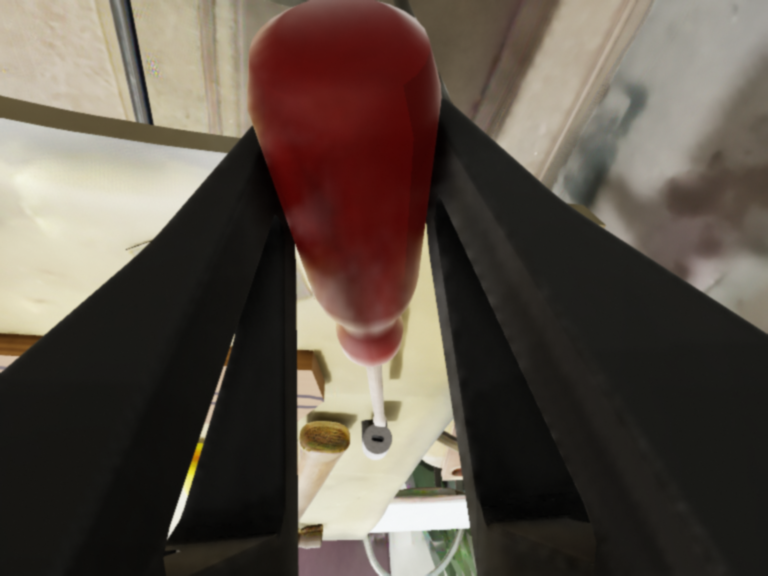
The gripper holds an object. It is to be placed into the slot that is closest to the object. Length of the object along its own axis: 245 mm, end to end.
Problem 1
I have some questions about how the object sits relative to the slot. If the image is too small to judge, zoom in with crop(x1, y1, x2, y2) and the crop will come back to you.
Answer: crop(310, 370, 410, 470)
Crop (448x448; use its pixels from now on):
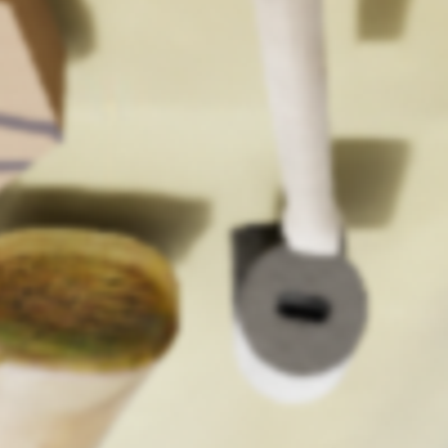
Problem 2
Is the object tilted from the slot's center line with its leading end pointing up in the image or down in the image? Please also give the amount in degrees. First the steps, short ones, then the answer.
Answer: Leading end at (314, 248)
50 mm back along its center line: (307, 172)
If it were straight, that would be at (338, 164)
The difference has a component of 8.4 px down in the image
At about 8.41 px/mm, that's 8.4 / 8.41 = 1.0 mm
Its rear end leans asin(1.0 / 50) = 1° that way, so its leading end points up in the image
Answer: 1 deg up
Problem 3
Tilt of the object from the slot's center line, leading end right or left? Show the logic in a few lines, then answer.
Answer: Leading end at (314, 248)
50 mm back along its center line: (307, 172)
If it were straight, that would be at (338, 164)
The difference has a component of 31.3 px left
At about 8.27 px/mm, that's 31.3 / 8.27 = 3.8 mm
Its rear end leans asin(3.8 / 50) = 4° that way, so its leading end points right
Answer: Right
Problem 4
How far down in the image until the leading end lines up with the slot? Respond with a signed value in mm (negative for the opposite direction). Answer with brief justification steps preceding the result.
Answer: Leading end at (314, 248), slot at (303, 306)
Gap along the axis ≈ 32.0 mm
Pushed straight in, it lands at (303, 289)
Its miss has a component of 17.9 px up in the image
Scale that way ≈ 6.57 px/mm
Offset = 17.9 / 6.57 = 2.7 mm
Answer: 2.7
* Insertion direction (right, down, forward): [-0.07, 0.50, 0.86]
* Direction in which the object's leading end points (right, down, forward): [0.01, 0.48, 0.87]
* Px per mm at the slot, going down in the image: 6.6
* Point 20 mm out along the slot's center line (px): (310, 283)
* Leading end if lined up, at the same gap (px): (314, 268)
